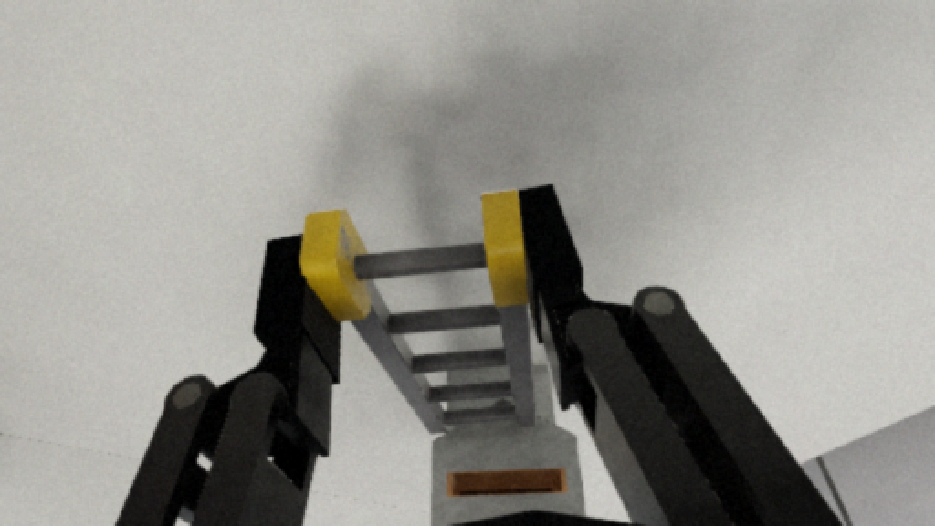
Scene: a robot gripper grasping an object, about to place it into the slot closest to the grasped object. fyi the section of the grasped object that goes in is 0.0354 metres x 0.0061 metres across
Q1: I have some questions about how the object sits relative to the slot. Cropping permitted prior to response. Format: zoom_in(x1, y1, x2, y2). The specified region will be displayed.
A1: zoom_in(350, 216, 660, 526)
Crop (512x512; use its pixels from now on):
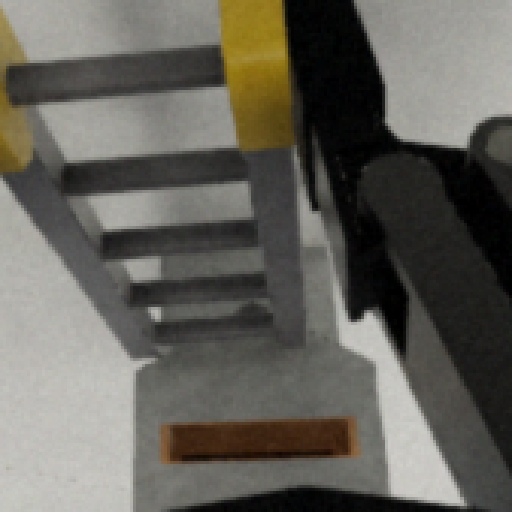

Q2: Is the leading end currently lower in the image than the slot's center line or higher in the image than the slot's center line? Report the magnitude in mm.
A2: Higher, 17.3 mm

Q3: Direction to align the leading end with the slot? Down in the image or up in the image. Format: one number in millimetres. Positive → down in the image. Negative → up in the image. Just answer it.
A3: +17.3

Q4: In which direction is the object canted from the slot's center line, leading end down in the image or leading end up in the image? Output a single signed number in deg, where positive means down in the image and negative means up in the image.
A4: 0

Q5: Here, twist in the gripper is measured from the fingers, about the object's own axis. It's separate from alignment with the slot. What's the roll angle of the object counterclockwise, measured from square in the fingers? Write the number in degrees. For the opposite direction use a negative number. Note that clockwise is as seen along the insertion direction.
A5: -6

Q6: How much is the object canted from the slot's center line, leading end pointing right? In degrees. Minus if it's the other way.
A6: +4
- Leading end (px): [222, 348]
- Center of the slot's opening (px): [258, 439]
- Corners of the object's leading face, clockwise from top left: [144, 346], [300, 335], [301, 349], [145, 361]
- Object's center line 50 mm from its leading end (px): [191, 267]
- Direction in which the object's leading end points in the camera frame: [0.12, 0.51, 0.85]
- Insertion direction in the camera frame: [0.05, 0.51, 0.86]
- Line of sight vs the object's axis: 16°

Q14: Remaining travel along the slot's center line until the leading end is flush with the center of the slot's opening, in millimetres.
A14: Hard to tell when looking along the axis: roughly 0 to 18 mm. A look from the side would settle it.
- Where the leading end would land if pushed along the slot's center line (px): [222, 353]
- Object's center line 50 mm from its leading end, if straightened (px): [213, 269]
